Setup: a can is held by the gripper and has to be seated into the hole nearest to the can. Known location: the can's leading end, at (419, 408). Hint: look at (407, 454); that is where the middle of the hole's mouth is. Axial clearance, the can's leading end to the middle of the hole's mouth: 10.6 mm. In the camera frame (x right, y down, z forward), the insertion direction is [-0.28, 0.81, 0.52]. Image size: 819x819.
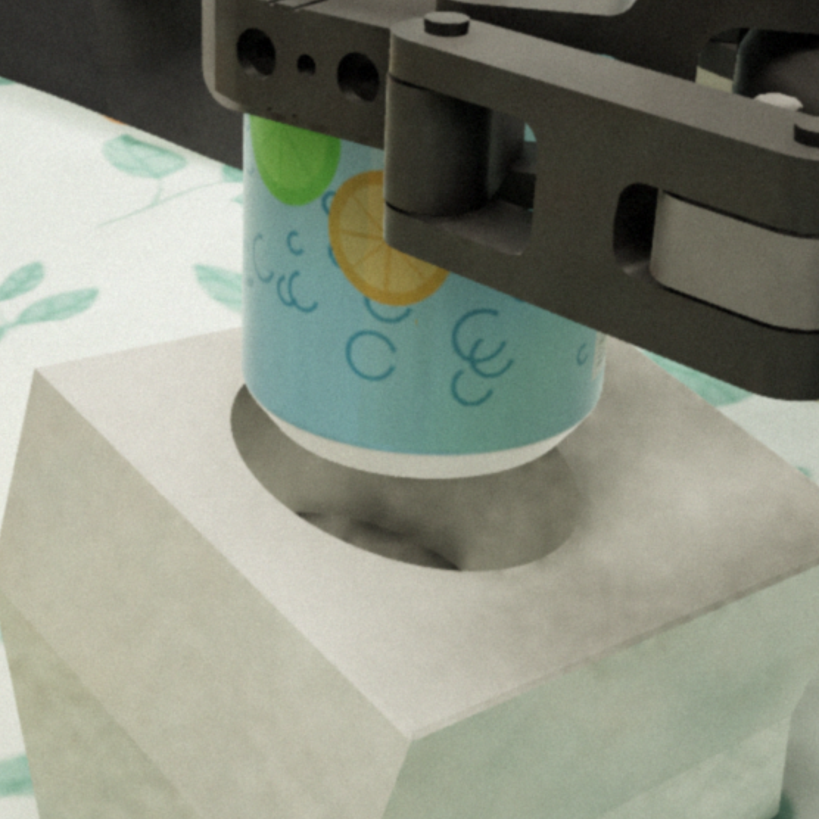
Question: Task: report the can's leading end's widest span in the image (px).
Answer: 309 px

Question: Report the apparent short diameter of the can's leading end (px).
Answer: 137 px

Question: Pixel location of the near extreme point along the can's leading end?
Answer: (392, 480)

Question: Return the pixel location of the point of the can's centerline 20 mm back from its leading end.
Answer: (426, 292)

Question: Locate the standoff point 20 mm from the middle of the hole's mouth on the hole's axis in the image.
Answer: (443, 352)

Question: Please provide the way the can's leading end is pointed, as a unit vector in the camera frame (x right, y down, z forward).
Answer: [-0.05, 0.89, 0.46]

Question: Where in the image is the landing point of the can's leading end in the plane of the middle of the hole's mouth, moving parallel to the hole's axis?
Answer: (401, 461)

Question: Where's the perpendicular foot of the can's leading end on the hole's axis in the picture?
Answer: (426, 401)

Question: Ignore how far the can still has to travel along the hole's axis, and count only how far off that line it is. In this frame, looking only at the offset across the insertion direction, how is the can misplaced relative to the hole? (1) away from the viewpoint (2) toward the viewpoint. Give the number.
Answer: 2

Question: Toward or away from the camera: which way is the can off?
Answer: Toward the camera

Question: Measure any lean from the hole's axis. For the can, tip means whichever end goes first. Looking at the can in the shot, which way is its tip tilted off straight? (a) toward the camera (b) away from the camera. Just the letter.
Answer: a

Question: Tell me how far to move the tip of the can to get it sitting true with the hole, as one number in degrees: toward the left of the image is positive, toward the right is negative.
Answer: 14.0°

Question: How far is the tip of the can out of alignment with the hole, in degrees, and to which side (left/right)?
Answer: 14.0 degrees, right

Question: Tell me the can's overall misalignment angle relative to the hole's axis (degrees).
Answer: 14.4°

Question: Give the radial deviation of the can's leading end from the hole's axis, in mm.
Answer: 2.9 mm
